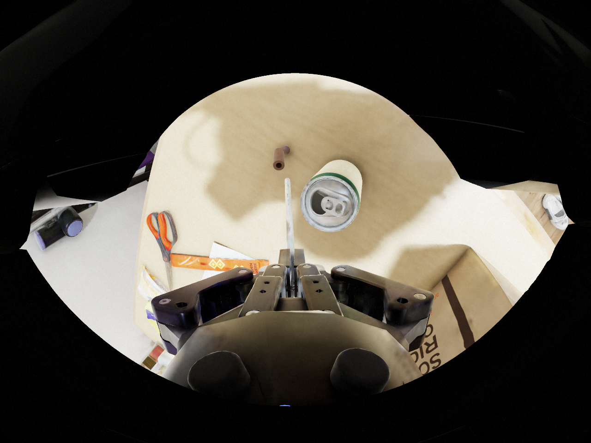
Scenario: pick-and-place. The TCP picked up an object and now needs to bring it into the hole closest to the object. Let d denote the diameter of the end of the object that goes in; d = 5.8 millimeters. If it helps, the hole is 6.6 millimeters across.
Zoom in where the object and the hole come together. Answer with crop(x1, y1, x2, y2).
crop(240, 120, 340, 220)
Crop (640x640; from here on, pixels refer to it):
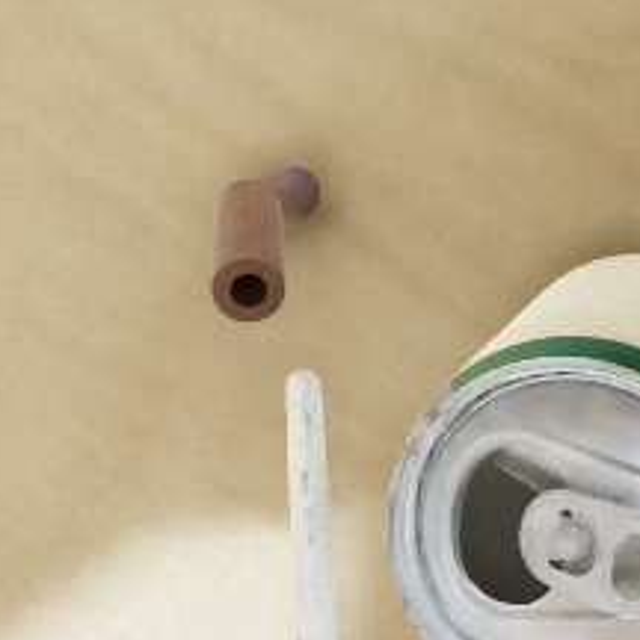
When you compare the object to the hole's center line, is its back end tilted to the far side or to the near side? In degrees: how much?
0 degrees
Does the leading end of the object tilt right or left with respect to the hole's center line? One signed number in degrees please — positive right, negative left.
0
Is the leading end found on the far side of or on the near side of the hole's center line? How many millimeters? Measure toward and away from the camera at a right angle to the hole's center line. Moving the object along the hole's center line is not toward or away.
Far side, 11.7 mm
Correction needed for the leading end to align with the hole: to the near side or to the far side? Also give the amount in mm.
Near side, 11.7 mm
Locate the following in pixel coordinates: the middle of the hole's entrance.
(248, 290)
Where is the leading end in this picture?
(303, 384)
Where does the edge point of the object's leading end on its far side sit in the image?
(303, 399)
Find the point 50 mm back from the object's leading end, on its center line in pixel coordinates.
(311, 557)
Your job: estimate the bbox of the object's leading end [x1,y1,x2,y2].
[286, 370, 320, 399]
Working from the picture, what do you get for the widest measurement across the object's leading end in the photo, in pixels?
34 px
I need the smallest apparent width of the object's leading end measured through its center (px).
29 px
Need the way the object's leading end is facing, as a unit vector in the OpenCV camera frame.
[-0.05, -0.64, 0.77]
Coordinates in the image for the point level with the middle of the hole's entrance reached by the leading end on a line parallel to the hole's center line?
(301, 347)
